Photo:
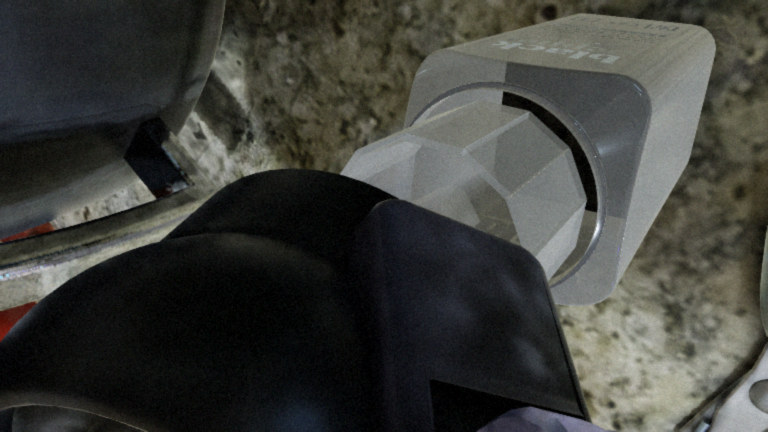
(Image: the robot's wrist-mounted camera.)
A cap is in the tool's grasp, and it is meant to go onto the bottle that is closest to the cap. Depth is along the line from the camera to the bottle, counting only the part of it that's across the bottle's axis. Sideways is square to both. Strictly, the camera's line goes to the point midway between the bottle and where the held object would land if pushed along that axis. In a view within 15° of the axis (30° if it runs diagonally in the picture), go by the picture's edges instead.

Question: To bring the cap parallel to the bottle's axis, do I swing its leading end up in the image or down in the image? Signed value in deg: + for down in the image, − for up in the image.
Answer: 14
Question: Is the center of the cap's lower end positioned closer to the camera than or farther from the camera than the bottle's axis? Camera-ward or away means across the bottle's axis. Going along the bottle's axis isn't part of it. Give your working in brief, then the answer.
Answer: Leading end at (333, 320), bottle at (419, 248)
Gap along the axis ≈ 29.8 mm
Pushed straight on, it lands at (431, 244)
Its miss has a component of 11.4 px closer to the camera
Scale that way ≈ 4.63 px/mm
Offset = 11.4 / 4.63 = 2.5 mm
Final answer: Closer
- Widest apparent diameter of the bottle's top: 231 px
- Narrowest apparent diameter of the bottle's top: 188 px
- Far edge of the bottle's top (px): (352, 300)
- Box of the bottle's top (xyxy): [326, 136, 530, 353]
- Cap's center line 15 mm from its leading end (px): (283, 397)
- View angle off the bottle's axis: 36°
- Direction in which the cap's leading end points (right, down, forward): [0.34, -0.49, 0.80]
